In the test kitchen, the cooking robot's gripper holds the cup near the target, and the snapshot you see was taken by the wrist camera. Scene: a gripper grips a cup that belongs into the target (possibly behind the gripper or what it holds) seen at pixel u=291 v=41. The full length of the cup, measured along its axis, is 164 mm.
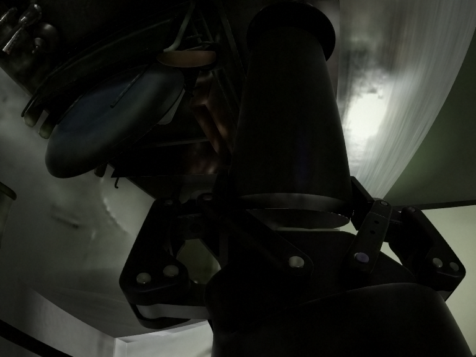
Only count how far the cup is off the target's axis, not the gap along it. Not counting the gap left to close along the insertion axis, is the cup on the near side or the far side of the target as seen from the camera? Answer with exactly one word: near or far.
far
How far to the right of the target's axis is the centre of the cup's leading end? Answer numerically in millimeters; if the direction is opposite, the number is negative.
-5.7
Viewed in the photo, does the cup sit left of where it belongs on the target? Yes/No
Yes
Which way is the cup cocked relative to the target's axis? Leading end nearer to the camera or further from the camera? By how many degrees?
5.3° nearer
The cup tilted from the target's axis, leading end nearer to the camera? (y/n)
Yes
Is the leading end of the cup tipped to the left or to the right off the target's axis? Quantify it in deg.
1.2° right
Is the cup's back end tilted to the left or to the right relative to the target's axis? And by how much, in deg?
1.2° left
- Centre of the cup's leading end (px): (287, 55)
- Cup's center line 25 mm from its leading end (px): (288, 72)
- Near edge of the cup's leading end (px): (282, 26)
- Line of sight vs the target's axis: 29.8°
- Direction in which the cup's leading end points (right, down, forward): [0.09, -0.93, 0.35]
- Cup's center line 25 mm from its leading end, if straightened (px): (288, 70)
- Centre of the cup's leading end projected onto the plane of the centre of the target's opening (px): (286, 53)
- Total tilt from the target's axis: 5.4°
